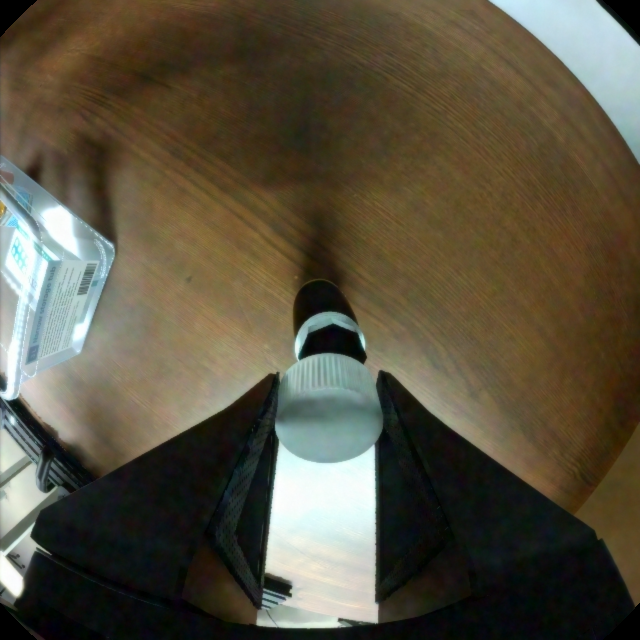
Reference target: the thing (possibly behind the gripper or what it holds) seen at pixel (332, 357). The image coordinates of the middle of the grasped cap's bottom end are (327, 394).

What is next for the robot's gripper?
Swing the grasped cap's tail end 3 degrees right and 14 degrees towards the camera, pivoting on its leading end. Move the grasped cap 4.0 mm right and 6.6 mm towards the camera. Then push it straight on.
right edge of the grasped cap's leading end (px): (375, 387)
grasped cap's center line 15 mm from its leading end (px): (329, 428)
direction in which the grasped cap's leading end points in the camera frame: [-0.02, -0.40, 0.92]
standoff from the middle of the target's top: 17.2 mm
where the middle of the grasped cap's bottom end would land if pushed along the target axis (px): (325, 376)
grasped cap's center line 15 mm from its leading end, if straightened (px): (330, 417)
